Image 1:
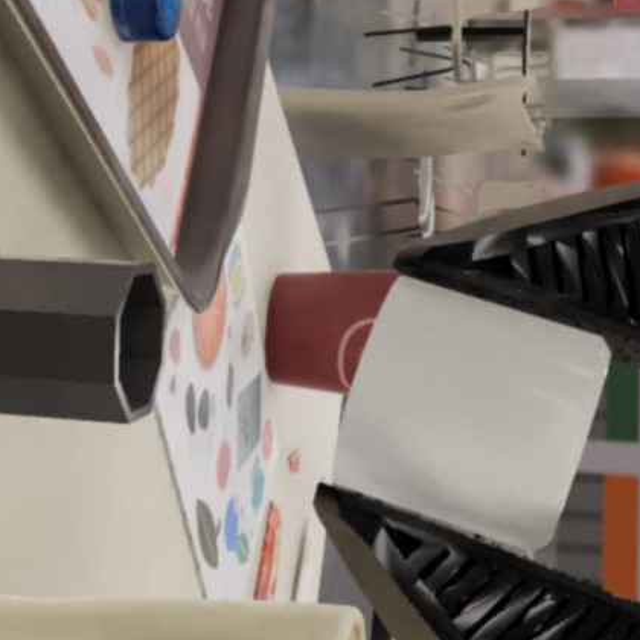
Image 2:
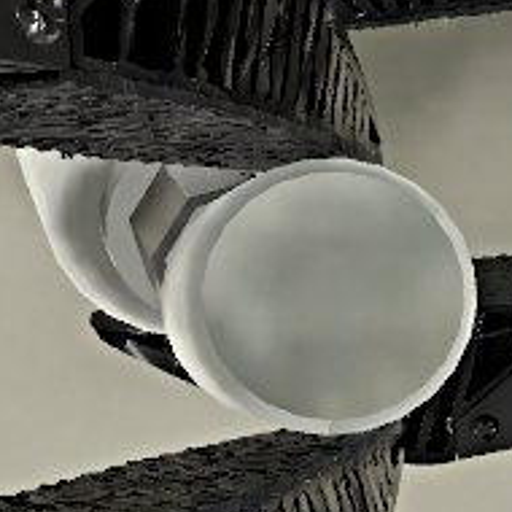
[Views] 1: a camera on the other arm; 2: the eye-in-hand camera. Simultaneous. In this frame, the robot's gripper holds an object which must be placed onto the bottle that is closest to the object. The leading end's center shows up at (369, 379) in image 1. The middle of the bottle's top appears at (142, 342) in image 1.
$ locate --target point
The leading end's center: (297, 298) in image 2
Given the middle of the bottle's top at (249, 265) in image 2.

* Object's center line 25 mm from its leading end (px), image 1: (567, 444)
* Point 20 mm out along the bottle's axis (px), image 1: (293, 351)
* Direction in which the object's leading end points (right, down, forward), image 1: [-0.93, -0.31, 0.21]
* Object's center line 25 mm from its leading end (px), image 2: (335, 296)
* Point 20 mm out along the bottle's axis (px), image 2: (279, 303)
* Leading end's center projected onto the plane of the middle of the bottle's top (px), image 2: (249, 242)
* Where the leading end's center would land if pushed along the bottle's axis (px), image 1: (139, 364)
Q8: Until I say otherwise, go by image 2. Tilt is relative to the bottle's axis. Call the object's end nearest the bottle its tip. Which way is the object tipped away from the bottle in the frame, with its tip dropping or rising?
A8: dropping
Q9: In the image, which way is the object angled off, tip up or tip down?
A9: Tip down
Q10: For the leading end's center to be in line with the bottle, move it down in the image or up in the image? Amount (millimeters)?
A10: Down, 2.9 mm
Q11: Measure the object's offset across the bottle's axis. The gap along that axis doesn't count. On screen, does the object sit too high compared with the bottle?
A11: Yes
